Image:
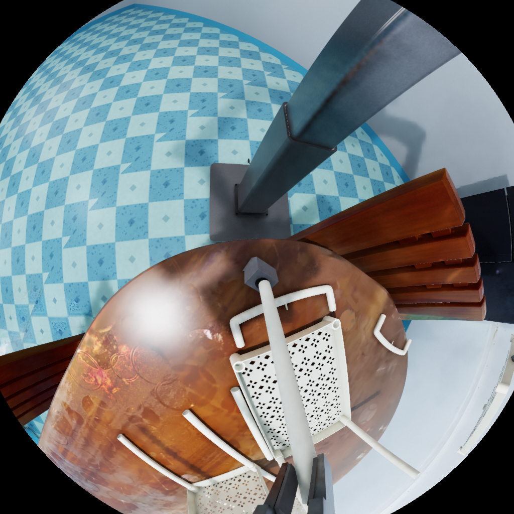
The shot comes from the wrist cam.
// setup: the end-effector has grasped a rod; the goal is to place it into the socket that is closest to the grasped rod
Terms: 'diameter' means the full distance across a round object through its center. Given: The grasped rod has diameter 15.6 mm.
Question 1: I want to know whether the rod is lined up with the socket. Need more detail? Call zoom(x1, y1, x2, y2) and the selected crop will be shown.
zoom(220, 250, 320, 350)
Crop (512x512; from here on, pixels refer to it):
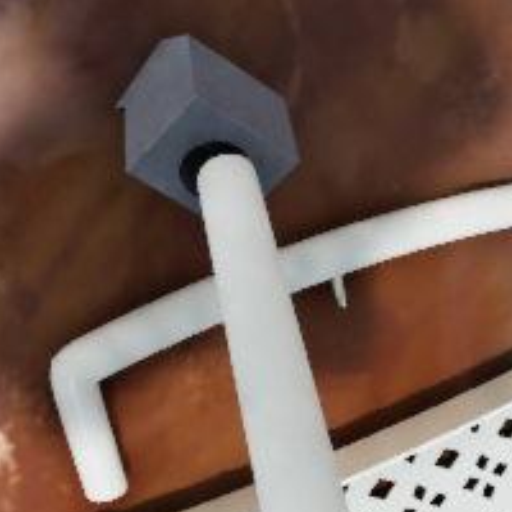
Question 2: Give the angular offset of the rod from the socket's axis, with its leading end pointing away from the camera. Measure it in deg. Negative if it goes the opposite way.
1.2
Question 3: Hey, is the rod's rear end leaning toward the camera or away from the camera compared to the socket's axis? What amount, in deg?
Toward, 1.2°
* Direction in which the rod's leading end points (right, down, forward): [-0.10, -0.46, 0.88]
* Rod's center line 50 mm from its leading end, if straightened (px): [245, 311]
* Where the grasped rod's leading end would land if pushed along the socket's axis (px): [225, 168]
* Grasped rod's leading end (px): [226, 178]
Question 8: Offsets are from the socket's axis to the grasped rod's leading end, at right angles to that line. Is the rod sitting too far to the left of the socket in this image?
No
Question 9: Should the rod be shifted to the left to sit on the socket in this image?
Yes
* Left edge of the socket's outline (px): [179, 175]
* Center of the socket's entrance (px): [215, 170]
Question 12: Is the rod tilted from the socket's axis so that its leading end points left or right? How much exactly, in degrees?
Left, 2.9°
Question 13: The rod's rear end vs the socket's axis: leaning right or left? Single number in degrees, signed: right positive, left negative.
2.9
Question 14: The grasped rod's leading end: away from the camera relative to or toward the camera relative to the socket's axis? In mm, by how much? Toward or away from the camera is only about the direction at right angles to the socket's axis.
0 mm
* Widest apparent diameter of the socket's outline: 72 px
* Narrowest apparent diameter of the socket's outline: 58 px
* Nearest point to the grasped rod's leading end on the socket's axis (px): [216, 180]
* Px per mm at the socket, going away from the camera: 3.0
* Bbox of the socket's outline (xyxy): [179, 141, 251, 199]
